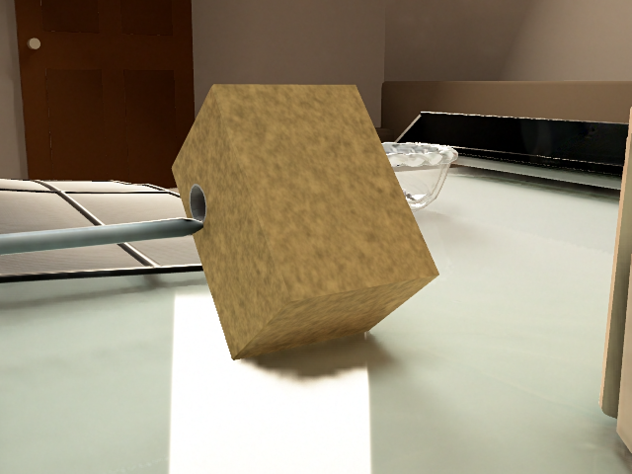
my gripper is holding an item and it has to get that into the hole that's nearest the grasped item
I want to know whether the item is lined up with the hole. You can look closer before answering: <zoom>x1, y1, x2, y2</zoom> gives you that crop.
<zoom>120, 150, 260, 290</zoom>
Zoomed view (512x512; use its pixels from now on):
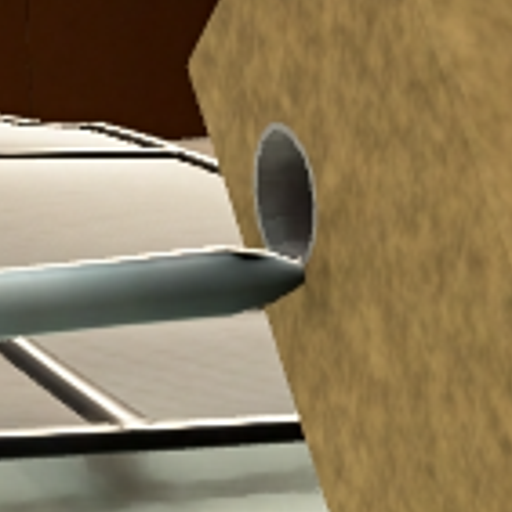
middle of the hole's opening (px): (284, 197)
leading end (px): (302, 274)
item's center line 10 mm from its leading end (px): (177, 285)
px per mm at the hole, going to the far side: 5.1
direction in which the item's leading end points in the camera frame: [0.86, -0.10, 0.51]
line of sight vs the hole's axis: 67°

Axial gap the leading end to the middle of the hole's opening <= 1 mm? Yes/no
yes
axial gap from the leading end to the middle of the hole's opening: 0.2 mm
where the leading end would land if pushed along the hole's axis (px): (305, 273)

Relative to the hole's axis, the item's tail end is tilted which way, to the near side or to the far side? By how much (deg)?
far side, 2°

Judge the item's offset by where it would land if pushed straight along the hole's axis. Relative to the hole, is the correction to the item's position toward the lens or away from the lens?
Away from the lens

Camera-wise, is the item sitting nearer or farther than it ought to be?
nearer

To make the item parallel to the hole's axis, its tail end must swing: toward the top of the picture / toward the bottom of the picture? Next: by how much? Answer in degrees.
down, 1°
